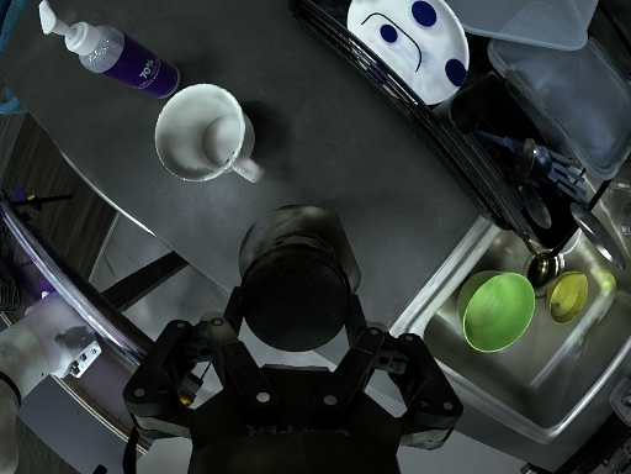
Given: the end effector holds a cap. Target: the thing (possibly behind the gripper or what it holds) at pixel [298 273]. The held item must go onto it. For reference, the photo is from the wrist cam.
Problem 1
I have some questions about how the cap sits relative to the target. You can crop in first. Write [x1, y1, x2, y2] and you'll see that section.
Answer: [180, 190, 360, 370]
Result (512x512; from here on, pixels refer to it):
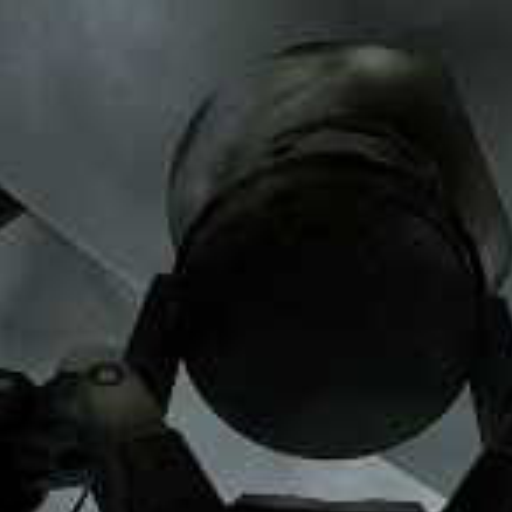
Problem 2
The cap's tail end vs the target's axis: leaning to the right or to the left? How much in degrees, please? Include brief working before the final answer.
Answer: Leading end at (328, 301)
10 mm back along its center line: (328, 319)
If it were straight, that would be at (324, 318)
The difference has a component of 3.7 px to the right
At about 4.45 px/mm, that's 3.7 / 4.45 = 0.8 mm
Its tail end leans asin(0.8 / 10) = 5° that way, so its leading end points to the left
Final answer: 5° right
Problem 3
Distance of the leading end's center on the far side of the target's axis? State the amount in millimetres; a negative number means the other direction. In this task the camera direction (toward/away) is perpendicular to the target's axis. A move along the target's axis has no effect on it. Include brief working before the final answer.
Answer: Leading end at (328, 301), target at (337, 235)
Gap along the axis ≈ 38.7 mm
Pushed straight on, it lands at (339, 249)
Its miss has a component of 12.2 px further from the camera
Scale that way ≈ 3.42 px/mm
Offset = 12.2 / 3.42 = 3.6 mm
Final answer: 3.6
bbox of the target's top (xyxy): [226, 125, 451, 340]
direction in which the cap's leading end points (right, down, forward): [-0.06, -0.22, 0.97]
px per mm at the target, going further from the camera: 3.4
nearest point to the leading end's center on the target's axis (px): (325, 286)
